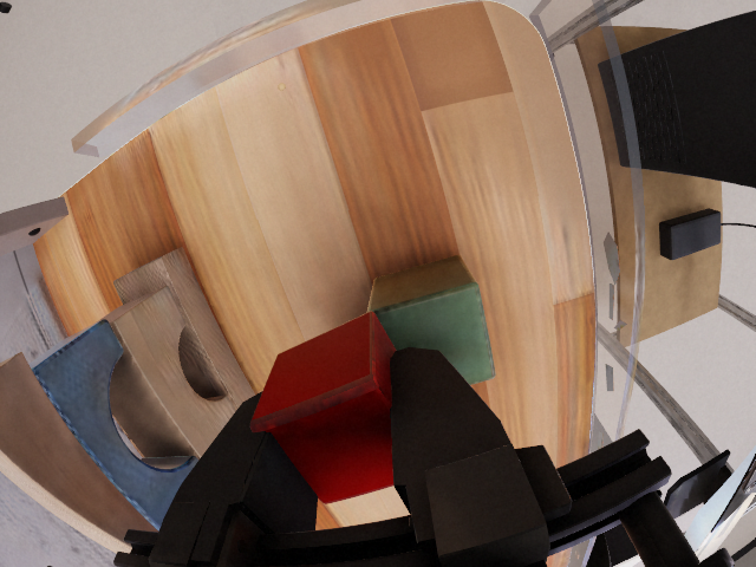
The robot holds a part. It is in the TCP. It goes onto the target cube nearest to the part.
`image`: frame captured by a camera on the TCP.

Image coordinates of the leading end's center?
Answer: (351, 374)

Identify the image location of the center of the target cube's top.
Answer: (435, 349)

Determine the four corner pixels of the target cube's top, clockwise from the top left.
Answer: (363, 313), (478, 282), (497, 379), (397, 404)

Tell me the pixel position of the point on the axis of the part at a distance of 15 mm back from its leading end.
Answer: (348, 411)

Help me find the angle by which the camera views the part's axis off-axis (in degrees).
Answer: 35

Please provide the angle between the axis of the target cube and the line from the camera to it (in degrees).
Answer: 31

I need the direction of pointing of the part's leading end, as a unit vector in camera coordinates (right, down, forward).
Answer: [-0.01, -0.35, 0.94]

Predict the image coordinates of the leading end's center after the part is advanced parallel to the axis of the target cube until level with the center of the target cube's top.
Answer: (352, 369)

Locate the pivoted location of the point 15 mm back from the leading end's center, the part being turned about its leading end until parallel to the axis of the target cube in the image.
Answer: (343, 410)

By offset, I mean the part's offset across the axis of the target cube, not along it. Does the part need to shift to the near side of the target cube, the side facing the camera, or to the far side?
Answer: near

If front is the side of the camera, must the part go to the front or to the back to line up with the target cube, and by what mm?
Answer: To the front, 7.1 mm.

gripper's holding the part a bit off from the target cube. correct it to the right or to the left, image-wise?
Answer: to the right

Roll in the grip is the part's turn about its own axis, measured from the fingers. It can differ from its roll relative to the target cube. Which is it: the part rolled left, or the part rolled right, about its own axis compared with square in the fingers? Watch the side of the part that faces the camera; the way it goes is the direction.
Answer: Left

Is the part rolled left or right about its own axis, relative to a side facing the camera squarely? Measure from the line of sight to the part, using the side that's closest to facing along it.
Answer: Left

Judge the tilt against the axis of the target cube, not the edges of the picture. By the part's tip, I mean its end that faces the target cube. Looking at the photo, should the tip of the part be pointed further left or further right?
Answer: It should be pointed further right.

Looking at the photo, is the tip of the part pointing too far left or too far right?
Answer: It's pointing too far left.

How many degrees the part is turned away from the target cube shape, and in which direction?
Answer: 10° counterclockwise

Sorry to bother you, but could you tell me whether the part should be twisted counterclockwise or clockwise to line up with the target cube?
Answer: Clockwise
